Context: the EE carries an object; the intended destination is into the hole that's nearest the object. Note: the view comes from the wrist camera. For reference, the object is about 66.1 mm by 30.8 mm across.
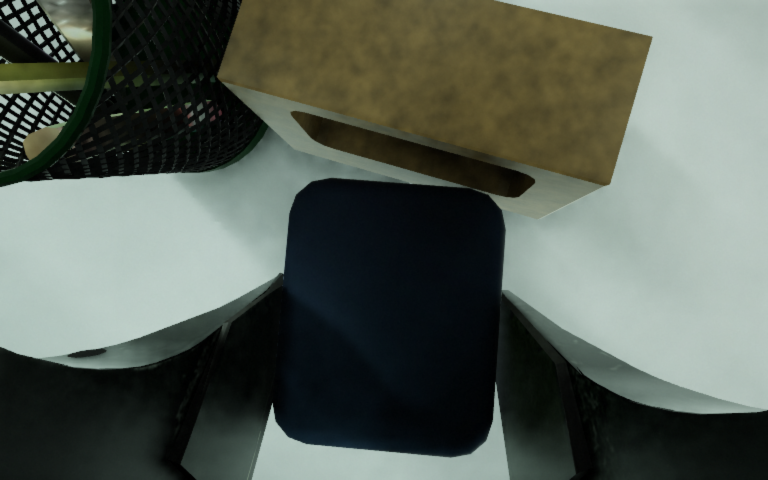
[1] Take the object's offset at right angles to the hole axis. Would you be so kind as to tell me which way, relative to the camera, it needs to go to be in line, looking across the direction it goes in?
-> Toward the camera

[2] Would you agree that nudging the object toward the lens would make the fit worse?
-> No

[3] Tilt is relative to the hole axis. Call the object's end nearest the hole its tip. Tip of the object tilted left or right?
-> Left

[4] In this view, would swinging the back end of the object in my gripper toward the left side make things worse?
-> No

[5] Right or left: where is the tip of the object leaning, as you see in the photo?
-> left
